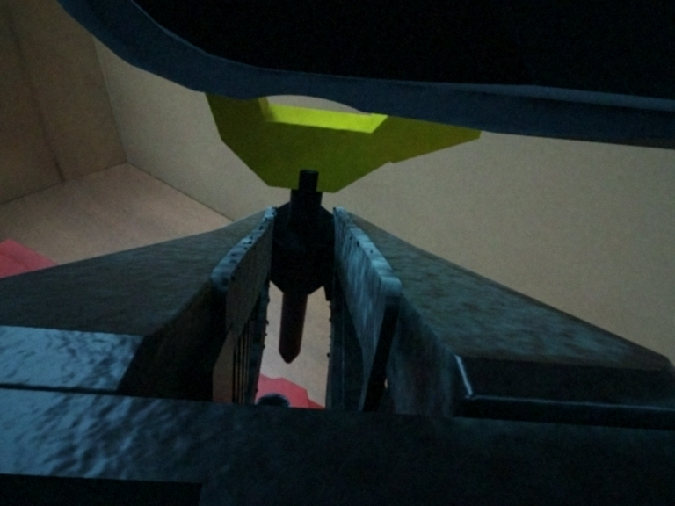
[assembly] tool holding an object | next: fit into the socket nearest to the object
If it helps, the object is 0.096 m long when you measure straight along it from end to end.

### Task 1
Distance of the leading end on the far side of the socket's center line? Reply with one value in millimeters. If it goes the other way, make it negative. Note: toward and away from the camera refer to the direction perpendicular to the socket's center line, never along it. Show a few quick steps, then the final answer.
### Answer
Leading end at (288, 360), socket at (272, 408)
Gap along the axis ≈ 16.7 mm
Pushed straight in, it lands at (291, 398)
Its miss has a component of 7.6 px away from the camera
Scale that way ≈ 2.8 px/mm
Offset = 7.6 / 2.8 = 2.7 mm
Final answer: 2.7

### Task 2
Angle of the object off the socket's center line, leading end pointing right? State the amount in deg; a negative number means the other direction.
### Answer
-5

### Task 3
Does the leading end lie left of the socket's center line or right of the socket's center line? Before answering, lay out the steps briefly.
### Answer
Leading end at (288, 360), socket at (272, 408)
Gap along the axis ≈ 16.7 mm
Pushed straight in, it lands at (291, 398)
Its miss has a component of 20.2 px right
Scale that way ≈ 3.42 px/mm
Offset = 20.2 / 3.42 = 5.9 mm
Final answer: Right

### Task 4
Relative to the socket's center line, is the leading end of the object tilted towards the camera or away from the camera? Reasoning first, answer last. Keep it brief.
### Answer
If it were straight, the object would be seen about 42° from end-on
It's seen about 29° from end-on
Its tail end leans 42 - 29 = 13° towards the camera, so its leading end points away from the camera
Final answer: Away

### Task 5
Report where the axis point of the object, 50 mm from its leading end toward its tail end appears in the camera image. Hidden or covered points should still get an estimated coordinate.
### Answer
(301, 238)

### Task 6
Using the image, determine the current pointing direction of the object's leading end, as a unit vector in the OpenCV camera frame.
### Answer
[-0.13, 0.66, 0.74]

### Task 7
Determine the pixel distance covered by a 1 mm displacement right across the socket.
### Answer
3.5

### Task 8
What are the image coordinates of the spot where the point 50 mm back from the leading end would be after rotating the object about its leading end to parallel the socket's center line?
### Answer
(276, 206)
